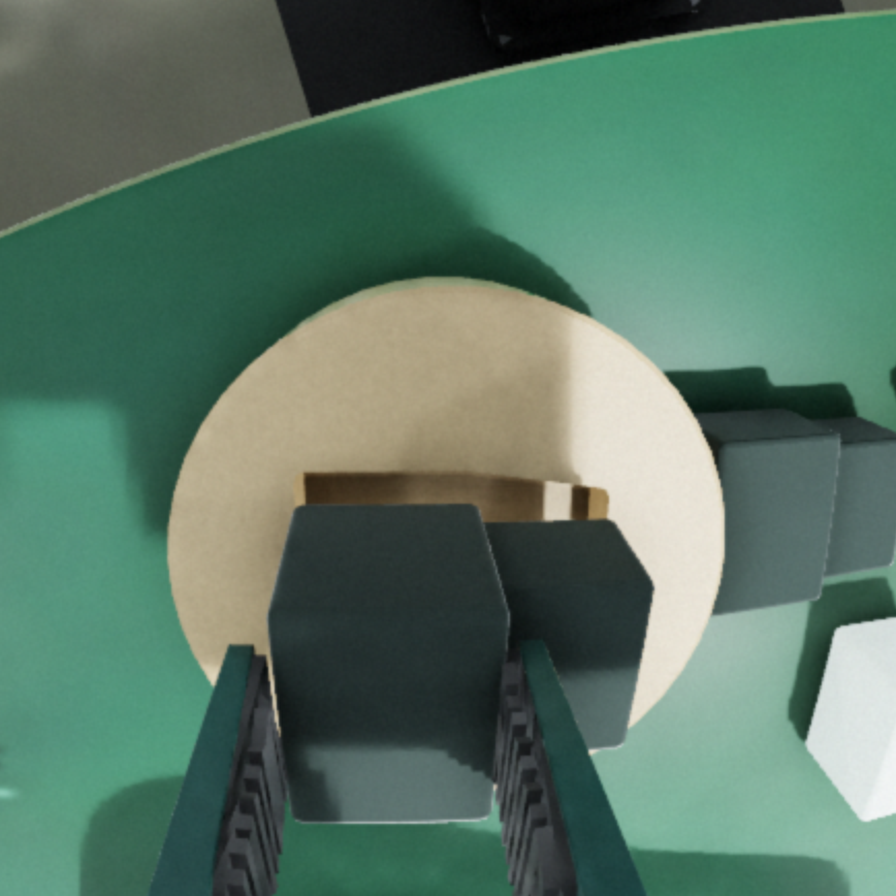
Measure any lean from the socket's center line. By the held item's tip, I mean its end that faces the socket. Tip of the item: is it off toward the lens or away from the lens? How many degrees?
Toward the lens, 5°

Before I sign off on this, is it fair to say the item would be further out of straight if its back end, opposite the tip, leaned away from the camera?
Yes

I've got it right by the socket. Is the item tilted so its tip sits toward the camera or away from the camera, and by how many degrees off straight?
Tip toward the camera, 5°
